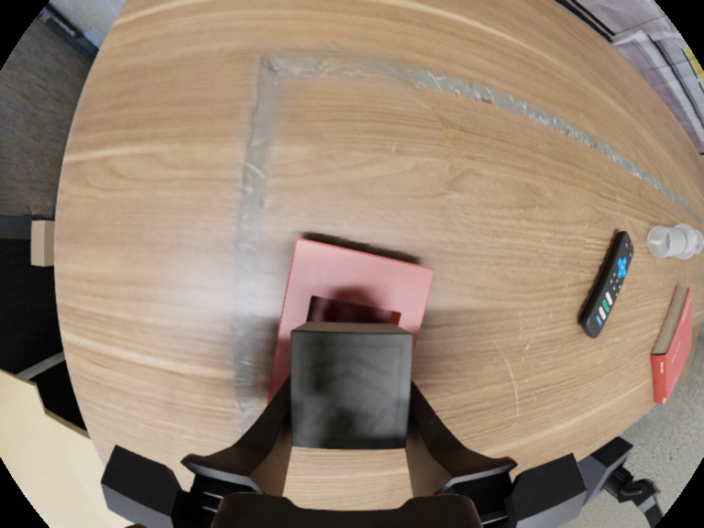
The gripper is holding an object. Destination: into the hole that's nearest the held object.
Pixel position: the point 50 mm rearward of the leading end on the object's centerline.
[350, 394]
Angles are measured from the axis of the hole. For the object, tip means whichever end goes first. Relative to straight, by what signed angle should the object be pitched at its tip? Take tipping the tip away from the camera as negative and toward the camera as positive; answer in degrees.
+13°
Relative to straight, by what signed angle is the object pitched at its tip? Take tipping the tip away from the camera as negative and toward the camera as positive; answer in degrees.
-13°
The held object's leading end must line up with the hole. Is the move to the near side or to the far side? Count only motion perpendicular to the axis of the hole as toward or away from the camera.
near side
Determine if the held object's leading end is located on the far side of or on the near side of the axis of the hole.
far side
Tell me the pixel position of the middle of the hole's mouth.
[347, 350]
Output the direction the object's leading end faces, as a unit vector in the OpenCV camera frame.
[-0.02, 0.14, 0.99]
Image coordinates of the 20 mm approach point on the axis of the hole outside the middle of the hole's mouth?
[350, 363]
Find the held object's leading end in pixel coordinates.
[349, 367]
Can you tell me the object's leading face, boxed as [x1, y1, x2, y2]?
[306, 321, 393, 409]
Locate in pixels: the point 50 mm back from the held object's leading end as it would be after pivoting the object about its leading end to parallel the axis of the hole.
[362, 414]
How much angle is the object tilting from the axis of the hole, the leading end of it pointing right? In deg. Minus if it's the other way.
+3
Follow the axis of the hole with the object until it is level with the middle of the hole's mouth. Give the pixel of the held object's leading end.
[347, 362]
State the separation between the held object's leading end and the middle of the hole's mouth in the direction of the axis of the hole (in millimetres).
8.4 mm
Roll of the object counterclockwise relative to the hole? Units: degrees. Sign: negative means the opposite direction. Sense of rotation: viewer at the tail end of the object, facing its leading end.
+10
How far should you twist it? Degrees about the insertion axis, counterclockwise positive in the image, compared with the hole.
-10
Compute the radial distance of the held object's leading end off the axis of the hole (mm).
8.3 mm
